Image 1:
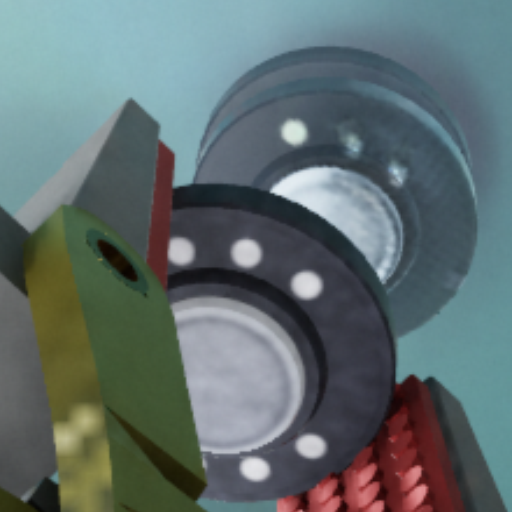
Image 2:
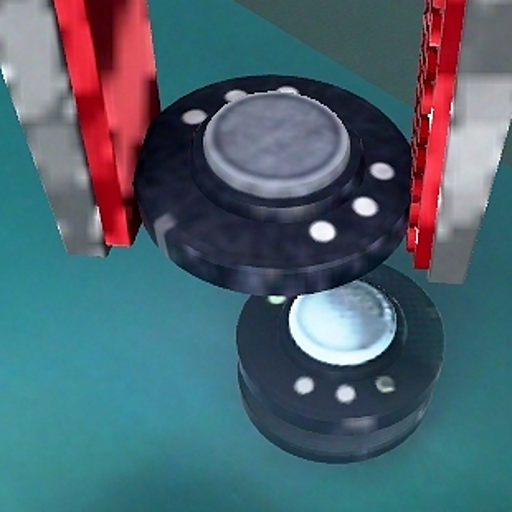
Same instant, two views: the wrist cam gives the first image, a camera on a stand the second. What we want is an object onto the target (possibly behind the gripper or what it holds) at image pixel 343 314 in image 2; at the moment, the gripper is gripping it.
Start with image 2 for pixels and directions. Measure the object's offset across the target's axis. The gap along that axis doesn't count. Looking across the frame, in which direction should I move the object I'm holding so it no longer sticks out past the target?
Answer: To the right.
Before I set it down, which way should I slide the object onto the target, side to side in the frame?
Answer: Right
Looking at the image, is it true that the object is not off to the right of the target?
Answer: Yes
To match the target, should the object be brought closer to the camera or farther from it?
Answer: Farther
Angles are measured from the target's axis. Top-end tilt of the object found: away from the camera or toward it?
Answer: The top end is tilted 2° toward the camera.
